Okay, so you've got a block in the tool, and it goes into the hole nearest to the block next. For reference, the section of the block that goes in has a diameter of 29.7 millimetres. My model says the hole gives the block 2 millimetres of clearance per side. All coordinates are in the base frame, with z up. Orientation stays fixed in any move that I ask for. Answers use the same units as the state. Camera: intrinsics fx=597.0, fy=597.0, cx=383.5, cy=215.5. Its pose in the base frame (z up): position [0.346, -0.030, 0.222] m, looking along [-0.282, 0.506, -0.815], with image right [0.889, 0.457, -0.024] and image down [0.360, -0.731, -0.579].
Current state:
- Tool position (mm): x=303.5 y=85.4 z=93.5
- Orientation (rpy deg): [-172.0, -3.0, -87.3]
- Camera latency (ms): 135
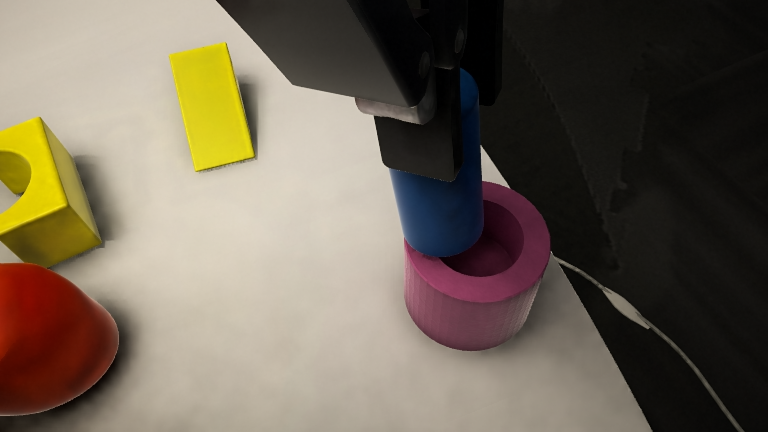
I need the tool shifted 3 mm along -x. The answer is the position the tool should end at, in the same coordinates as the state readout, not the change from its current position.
x=300.5 y=85.4 z=93.5
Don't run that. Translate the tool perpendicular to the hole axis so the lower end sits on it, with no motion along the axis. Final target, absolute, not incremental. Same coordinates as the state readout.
x=315.8 y=88.5 z=93.5
